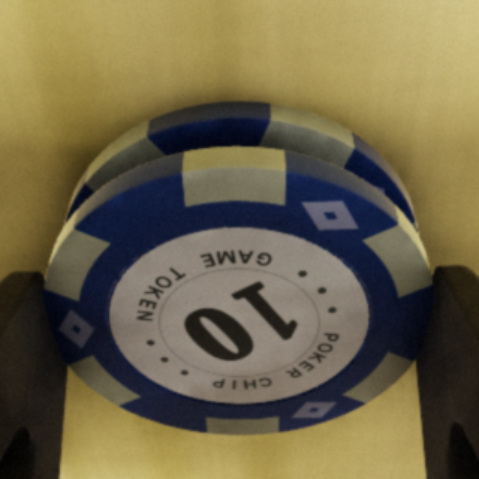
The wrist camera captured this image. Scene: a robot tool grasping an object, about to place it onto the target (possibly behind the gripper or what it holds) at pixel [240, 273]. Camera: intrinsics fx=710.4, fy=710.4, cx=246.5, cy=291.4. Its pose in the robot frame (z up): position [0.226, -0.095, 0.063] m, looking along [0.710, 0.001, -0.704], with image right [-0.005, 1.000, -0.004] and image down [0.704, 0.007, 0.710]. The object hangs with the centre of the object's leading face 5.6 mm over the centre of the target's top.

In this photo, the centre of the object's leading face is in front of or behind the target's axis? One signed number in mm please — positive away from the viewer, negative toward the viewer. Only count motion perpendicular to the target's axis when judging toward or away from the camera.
-1
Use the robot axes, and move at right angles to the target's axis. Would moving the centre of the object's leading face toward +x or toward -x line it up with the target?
+x
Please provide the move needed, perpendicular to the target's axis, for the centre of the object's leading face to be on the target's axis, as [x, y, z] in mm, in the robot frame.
[0.7, 0.1, 0.0]
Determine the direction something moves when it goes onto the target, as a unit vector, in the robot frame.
[0.00, 0.00, -1.00]
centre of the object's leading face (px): [239, 304]
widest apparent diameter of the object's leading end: 380 px
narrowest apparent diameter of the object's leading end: 269 px
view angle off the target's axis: 44°
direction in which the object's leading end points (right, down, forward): [0.00, -0.71, 0.71]
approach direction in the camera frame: [0.00, -0.71, 0.70]
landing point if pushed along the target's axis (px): [240, 268]
